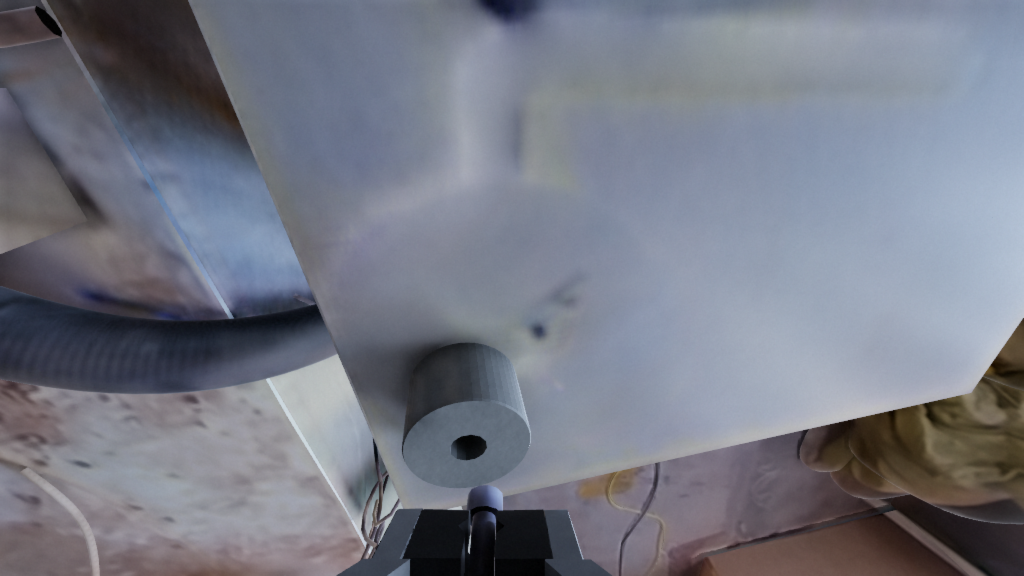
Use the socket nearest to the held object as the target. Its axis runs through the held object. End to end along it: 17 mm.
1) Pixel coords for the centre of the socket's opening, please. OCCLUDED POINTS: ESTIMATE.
x=468, y=447

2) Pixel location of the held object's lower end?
x=485, y=496

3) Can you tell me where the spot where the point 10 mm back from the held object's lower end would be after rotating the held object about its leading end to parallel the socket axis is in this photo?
x=490, y=543

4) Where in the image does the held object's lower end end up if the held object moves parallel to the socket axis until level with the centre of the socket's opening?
x=479, y=440

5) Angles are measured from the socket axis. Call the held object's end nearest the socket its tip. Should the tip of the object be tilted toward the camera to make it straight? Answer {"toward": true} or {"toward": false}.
{"toward": true}

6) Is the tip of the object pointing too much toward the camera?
No

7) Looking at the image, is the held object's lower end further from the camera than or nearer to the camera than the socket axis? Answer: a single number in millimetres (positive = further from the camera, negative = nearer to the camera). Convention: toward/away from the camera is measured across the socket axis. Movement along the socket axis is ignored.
-2.1

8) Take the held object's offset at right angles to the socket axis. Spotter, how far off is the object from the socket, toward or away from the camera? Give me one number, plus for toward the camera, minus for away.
+2.1 mm

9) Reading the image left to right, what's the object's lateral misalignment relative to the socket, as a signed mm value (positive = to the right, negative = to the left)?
+3.1 mm

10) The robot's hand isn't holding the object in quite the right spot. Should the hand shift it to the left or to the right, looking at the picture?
It should shift it to the left.

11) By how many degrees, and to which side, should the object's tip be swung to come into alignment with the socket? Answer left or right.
9 degrees, left
